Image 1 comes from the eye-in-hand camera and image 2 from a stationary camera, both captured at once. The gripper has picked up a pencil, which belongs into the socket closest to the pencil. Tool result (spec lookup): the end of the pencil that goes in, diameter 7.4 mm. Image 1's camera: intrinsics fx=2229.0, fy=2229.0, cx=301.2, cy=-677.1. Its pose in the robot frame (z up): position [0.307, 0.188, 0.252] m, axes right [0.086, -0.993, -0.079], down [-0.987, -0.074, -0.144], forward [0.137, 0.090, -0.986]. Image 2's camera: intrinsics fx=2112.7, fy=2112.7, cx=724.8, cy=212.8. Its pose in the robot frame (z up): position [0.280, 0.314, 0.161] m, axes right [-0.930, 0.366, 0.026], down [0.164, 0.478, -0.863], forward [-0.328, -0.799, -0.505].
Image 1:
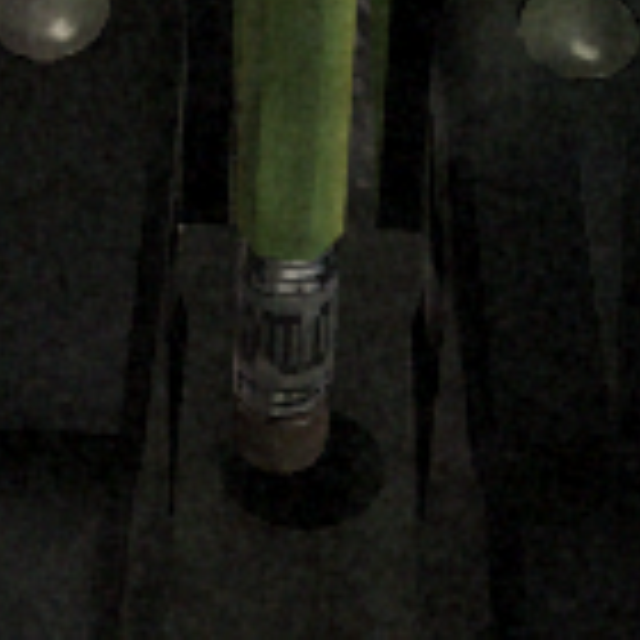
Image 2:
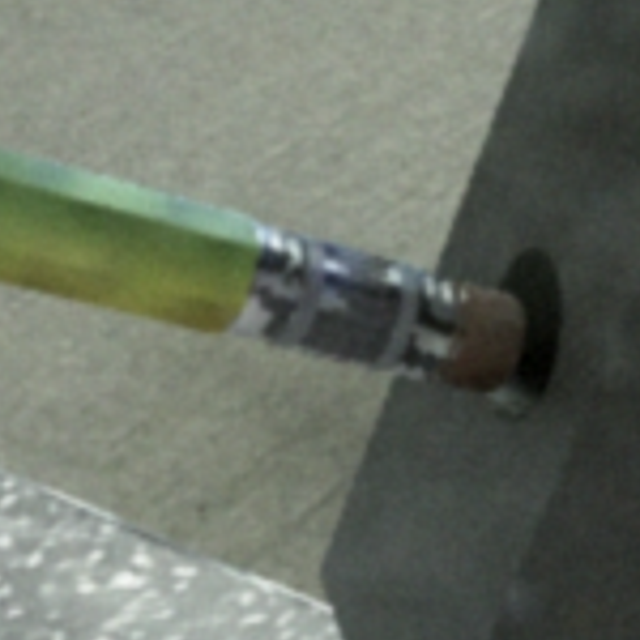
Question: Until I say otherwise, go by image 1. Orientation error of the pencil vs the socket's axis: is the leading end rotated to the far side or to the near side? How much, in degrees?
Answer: Far side, 5°
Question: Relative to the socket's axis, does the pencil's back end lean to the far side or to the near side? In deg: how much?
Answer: Near side, 5°
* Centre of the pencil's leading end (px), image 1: (279, 439)
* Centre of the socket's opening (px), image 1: (301, 464)
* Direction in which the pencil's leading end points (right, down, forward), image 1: [-0.04, 0.94, 0.34]
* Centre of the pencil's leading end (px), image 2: (502, 345)
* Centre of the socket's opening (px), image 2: (520, 336)
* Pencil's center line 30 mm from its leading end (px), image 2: (70, 233)
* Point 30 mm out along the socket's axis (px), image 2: (83, 263)
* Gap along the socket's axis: 2 mm
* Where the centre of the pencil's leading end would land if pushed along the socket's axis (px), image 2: (527, 349)
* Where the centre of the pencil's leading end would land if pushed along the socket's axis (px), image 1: (278, 461)
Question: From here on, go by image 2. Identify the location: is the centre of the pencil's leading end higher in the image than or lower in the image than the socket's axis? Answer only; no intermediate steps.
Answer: Lower
